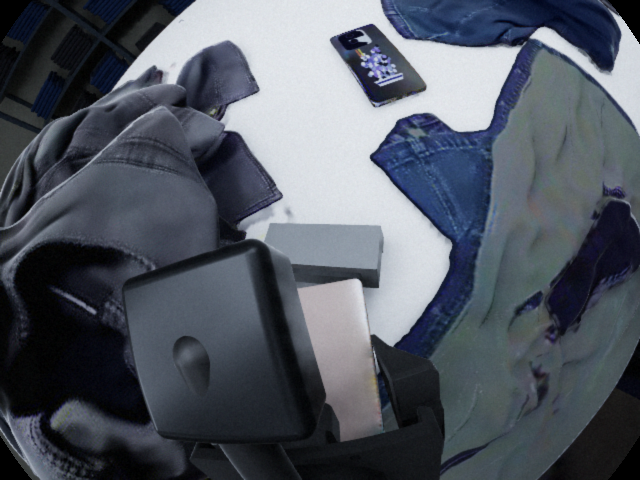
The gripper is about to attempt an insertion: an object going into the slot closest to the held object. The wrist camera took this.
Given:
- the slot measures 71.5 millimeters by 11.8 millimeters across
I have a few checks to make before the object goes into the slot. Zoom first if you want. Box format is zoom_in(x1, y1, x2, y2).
zoom_in(230, 240, 420, 430)
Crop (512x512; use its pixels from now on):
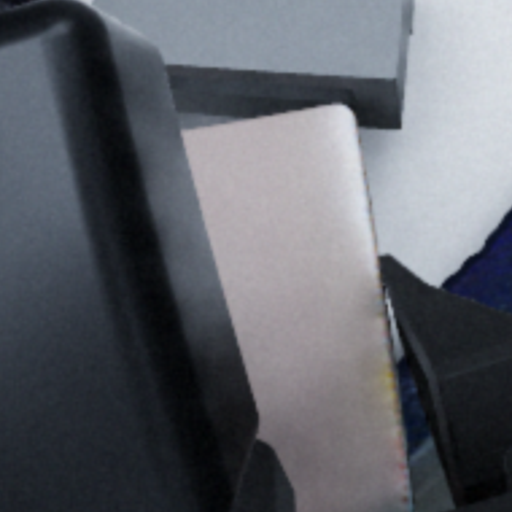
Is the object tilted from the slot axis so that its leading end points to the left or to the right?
left
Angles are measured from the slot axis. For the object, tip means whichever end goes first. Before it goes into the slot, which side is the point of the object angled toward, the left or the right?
It's angled toward the left.
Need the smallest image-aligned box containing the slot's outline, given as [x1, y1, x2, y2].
[126, 71, 356, 103]
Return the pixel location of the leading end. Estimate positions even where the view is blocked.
[238, 125]
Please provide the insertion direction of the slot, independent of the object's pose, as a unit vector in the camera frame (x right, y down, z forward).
[0.18, -0.86, 0.47]
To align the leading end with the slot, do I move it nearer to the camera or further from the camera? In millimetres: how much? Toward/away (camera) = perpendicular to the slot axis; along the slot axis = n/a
Unclear from this view: somewhere between 7.0 mm nearer and 4.0 mm further. I'd look again from closer, or from another side.
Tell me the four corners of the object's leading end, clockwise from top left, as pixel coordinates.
[129, 136], [345, 99], [348, 112], [140, 147]
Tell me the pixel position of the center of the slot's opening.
[238, 88]
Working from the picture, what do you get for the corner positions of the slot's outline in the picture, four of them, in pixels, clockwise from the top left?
[126, 71], [353, 88], [356, 103], [139, 86]
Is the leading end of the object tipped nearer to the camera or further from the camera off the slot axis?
further
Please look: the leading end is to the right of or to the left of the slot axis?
right
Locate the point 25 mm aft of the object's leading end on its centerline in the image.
[245, 206]
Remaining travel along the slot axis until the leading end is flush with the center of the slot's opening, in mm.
12.5 mm
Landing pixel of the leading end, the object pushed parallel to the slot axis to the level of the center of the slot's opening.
[245, 87]
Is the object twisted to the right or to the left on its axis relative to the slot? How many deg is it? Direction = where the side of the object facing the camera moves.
0 degrees
